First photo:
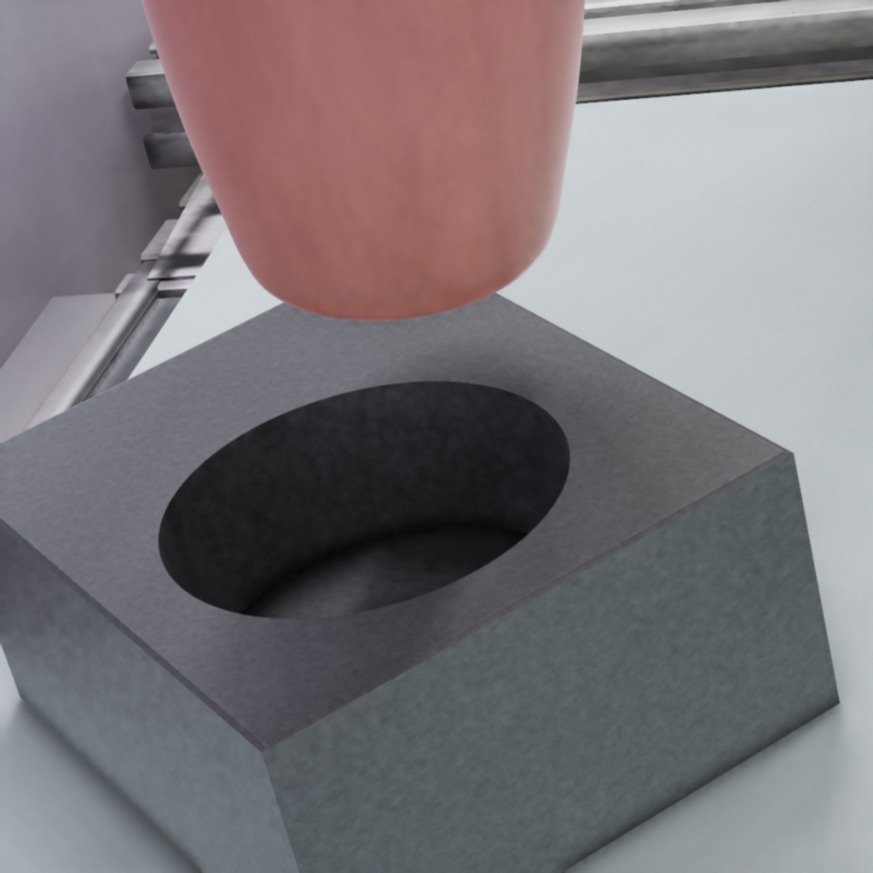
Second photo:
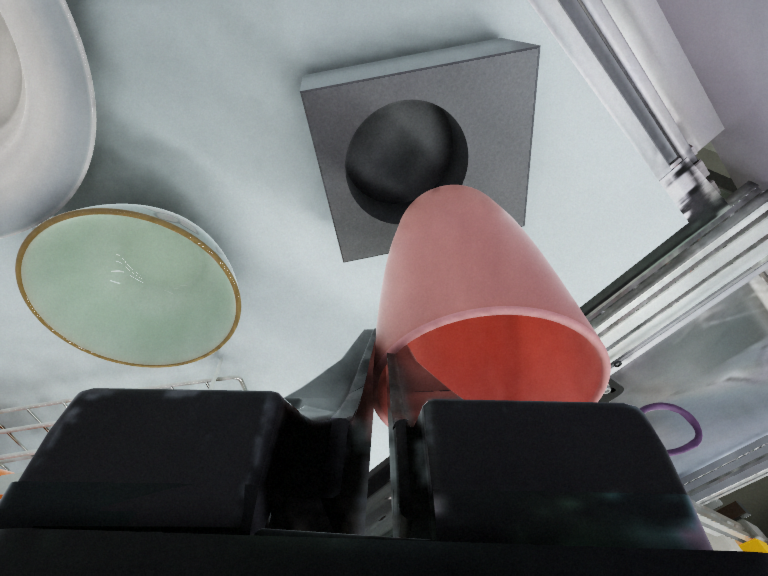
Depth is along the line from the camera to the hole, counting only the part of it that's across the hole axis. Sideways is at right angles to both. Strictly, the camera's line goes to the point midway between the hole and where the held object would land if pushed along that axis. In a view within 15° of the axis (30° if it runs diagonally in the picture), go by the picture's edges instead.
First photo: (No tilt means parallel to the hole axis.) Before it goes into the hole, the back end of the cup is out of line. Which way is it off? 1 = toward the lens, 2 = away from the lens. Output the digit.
1
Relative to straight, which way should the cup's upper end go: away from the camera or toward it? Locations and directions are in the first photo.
Its upper end should go away from the camera.
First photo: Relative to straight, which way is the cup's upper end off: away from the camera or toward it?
Its upper end is off toward the camera.
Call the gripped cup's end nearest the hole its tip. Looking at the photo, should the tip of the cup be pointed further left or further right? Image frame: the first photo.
It should be pointed further right.
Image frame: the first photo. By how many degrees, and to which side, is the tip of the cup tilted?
5° to the left
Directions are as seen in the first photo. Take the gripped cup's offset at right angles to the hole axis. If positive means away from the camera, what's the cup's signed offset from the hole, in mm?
+22.9 mm
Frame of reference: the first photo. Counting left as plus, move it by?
17.3 mm
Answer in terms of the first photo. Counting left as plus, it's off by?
-17.3 mm
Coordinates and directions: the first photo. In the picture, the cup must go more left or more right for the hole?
More left
